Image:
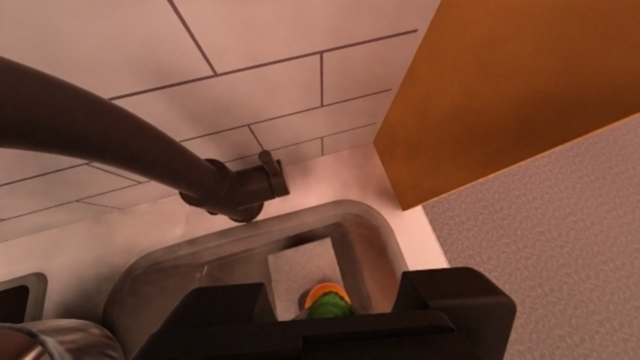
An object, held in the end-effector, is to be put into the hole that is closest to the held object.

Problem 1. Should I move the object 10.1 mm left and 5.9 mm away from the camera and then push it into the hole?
No. Tilt the object's rear end 5° away from the camera, pivoting on its leading end. Then make that move, and guide it straight in.
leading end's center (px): (328, 306)
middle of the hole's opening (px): (316, 311)
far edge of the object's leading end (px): (327, 334)
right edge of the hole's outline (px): (338, 312)
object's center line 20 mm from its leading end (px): (328, 312)
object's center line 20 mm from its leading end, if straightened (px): (328, 315)
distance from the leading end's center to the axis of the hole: 11.7 mm
